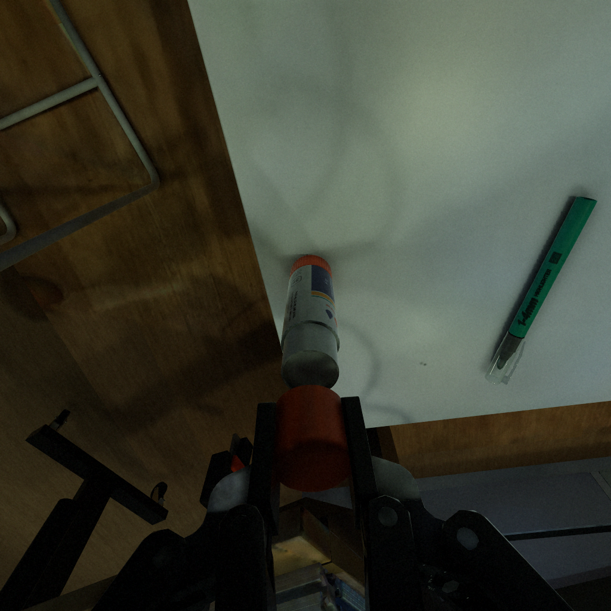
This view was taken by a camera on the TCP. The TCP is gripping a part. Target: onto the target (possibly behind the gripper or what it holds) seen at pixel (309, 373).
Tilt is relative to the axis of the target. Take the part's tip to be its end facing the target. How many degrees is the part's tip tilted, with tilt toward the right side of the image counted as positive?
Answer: -3°
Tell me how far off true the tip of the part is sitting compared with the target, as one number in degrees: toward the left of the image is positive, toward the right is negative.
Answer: 3°
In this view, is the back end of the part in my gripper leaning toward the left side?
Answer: No
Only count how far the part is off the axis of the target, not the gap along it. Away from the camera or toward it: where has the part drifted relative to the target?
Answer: Away from it
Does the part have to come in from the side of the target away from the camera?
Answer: Yes
